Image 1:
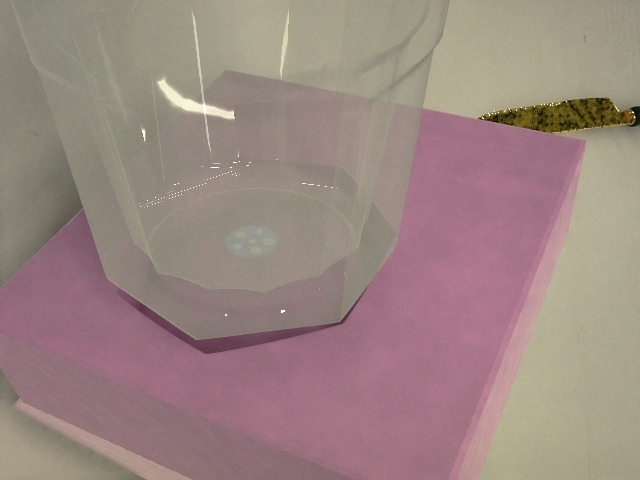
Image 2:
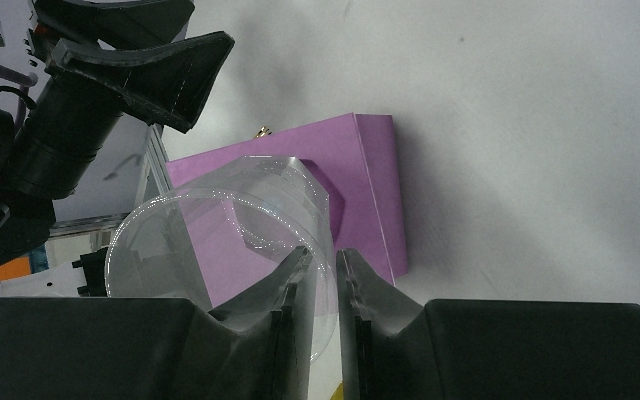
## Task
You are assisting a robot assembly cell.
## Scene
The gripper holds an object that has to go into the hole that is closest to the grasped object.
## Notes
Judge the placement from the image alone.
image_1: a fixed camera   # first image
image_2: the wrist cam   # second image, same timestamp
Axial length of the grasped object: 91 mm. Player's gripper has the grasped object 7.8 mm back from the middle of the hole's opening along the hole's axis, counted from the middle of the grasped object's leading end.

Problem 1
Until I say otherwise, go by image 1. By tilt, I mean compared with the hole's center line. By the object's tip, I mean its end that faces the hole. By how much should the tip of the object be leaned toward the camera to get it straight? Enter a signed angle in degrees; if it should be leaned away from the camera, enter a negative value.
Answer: -7°
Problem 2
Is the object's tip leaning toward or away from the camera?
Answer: It's leaning toward the camera.
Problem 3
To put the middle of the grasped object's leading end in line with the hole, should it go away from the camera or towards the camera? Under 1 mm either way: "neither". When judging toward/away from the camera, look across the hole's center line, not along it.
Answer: away
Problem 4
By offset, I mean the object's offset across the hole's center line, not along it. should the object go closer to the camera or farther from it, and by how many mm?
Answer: farther from the camera, 10 mm
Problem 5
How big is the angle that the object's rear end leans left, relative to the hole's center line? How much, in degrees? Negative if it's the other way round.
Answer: -7
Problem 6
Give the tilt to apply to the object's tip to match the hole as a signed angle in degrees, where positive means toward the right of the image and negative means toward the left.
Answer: +7°
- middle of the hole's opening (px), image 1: [254, 241]
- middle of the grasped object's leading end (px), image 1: [252, 246]
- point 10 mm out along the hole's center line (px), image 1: [247, 211]
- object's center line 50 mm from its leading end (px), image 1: [240, 37]
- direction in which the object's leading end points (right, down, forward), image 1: [-0.01, 0.81, 0.58]
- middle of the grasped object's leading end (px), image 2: [273, 205]
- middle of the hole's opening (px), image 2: [288, 213]
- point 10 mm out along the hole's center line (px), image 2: [284, 217]
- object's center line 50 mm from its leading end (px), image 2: [249, 246]
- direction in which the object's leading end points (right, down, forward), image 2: [0.10, -0.36, 0.93]
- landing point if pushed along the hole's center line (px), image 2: [276, 202]
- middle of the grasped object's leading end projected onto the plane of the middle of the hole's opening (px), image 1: [257, 268]
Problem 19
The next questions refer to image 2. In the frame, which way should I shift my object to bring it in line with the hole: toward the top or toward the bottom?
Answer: bottom
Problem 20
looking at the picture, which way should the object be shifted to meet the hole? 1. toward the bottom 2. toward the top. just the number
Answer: 1
